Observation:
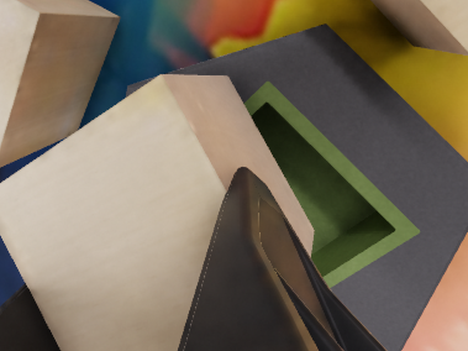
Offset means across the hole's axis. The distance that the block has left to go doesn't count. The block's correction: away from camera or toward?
Away from the camera.
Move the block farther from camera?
Yes
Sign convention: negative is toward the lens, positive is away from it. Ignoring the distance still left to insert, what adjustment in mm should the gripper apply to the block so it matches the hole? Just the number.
1.9
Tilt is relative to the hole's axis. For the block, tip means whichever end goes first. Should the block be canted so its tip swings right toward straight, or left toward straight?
Left
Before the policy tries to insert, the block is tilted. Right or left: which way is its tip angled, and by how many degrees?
Right, 5.6 degrees
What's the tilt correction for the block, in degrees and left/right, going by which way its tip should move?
5.6° left
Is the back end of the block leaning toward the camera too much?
Yes
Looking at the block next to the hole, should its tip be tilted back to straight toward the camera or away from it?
Its tip should be tilted back toward the camera.
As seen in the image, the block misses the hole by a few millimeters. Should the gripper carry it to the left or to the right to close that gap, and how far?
To the right, 25.1 mm
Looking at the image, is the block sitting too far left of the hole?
Yes
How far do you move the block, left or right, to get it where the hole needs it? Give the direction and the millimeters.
25.1 mm right
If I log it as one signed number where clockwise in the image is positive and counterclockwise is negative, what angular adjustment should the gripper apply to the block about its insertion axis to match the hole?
-14.3°
